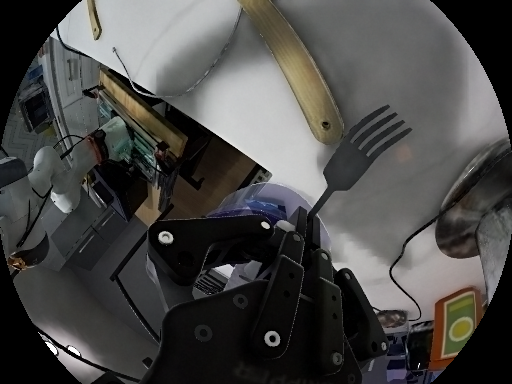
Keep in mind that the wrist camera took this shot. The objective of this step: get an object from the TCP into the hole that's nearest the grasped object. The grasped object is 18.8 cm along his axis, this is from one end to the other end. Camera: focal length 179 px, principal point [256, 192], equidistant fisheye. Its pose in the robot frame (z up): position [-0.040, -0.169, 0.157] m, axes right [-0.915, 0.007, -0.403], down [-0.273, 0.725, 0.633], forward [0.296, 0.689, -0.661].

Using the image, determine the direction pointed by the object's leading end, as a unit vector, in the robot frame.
[0.37, 0.87, 0.31]
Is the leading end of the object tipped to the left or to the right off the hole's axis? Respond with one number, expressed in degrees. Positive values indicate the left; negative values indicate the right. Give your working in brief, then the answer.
Leading end at [249, 275]
50 mm back along its center line: [274, 252]
If it were straight, that would be at [262, 262]
The difference has a component of 13.8 px to the right
At about 1.12 px/mm, that's 13.8 / 1.12 = 12.3 mm
Its rear end leans asin(12.3 / 50) = 14° that way, so its leading end points to the left
=> 14
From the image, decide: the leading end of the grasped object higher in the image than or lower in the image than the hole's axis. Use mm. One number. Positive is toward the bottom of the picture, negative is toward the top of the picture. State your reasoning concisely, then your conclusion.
Leading end at [249, 275], hole at [248, 280]
Gap along the axis ≈ 3.4 mm
Pushed straight in, it lands at [249, 276]
Its miss has a component of 3.7 px toward the top of the picture
Scale that way ≈ 0.87 px/mm
Offset = 3.7 / 0.87 = 4.3 mm
=> -4.3
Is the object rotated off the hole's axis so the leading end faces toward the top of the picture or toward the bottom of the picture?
down
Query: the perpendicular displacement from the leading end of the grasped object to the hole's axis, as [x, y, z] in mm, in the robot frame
[-1.5, 0.4, 4.0]
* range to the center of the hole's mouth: 20.0 cm
